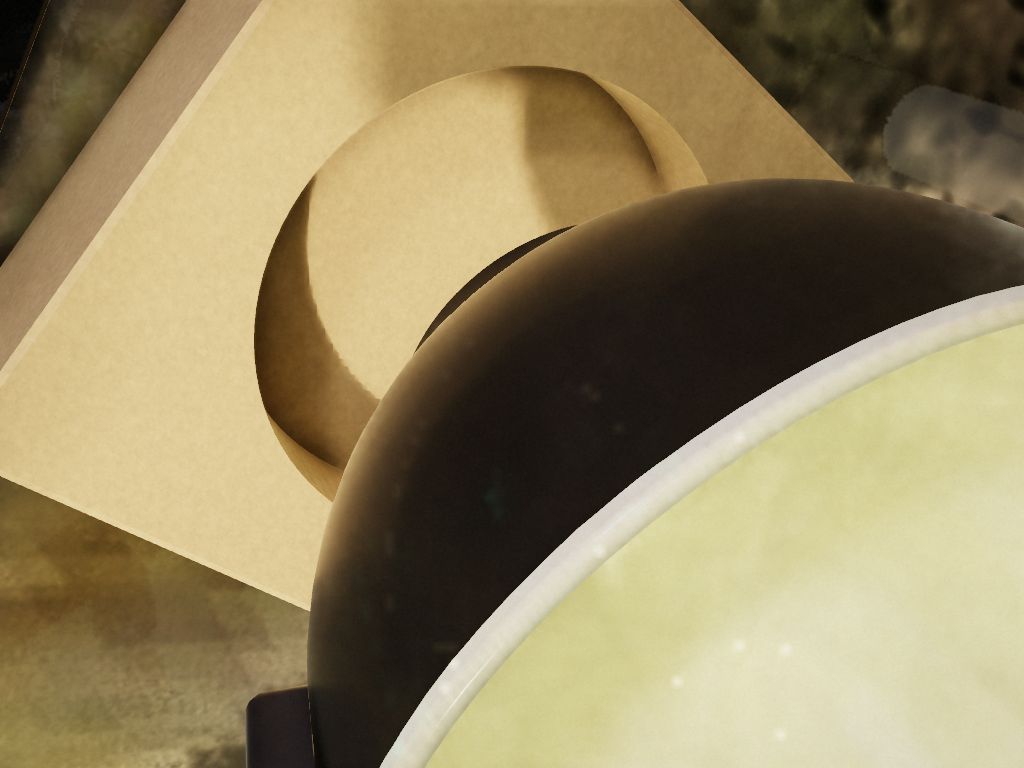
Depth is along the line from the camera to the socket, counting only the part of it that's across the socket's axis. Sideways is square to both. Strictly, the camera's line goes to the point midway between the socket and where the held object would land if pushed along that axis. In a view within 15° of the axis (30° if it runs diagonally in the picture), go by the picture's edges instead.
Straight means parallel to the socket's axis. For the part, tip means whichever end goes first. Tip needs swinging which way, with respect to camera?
Away from the camera.
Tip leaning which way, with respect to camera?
Toward the camera.
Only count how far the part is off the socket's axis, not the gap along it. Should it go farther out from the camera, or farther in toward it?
Farther out from the camera, 11.5 mm.
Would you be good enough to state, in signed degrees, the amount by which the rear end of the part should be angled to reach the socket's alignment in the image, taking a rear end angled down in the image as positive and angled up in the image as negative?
-6°
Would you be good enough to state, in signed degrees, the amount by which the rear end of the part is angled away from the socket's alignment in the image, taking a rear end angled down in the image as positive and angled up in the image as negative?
+6°
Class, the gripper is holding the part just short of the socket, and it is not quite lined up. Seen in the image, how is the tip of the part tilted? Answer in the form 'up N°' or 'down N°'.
up 6°
